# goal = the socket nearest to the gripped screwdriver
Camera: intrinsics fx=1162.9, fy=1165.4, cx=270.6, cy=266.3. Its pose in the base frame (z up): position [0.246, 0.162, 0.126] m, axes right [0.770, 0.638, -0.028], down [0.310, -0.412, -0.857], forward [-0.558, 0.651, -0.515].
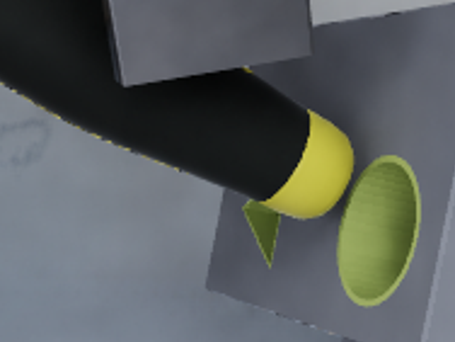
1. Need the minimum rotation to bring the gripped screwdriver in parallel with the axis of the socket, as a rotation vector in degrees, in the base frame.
[12, -6, 4]
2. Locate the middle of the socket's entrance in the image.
[376, 230]
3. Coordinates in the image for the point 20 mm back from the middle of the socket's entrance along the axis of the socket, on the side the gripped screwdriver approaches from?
[233, 201]
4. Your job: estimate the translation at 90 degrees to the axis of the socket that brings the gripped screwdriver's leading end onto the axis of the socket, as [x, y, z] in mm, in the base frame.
[9.4, -6.3, -0.8]
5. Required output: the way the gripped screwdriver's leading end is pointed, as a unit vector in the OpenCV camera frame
[0.81, 0.38, 0.45]
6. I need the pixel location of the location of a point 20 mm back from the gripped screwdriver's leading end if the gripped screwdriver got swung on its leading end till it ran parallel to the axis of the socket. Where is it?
[196, 152]
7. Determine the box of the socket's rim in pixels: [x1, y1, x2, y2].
[340, 161, 416, 299]
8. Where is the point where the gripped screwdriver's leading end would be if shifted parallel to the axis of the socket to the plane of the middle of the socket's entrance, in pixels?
[346, 185]
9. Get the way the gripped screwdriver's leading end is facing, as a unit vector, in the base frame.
[0.49, 0.65, -0.58]
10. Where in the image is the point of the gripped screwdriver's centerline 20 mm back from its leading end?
[209, 116]
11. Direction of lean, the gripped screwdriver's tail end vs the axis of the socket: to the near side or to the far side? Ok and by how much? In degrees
1° to the near side
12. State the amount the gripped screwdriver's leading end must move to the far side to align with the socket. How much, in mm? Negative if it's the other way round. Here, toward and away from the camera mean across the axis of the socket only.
-10.2
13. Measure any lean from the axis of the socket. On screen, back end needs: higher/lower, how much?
Lower, 14°
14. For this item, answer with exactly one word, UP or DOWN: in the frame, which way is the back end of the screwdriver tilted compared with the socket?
UP
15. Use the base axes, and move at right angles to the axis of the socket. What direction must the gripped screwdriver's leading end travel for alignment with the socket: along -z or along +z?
-z
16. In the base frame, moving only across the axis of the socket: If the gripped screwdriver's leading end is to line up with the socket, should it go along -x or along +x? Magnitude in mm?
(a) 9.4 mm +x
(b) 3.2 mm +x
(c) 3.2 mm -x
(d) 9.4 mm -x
a
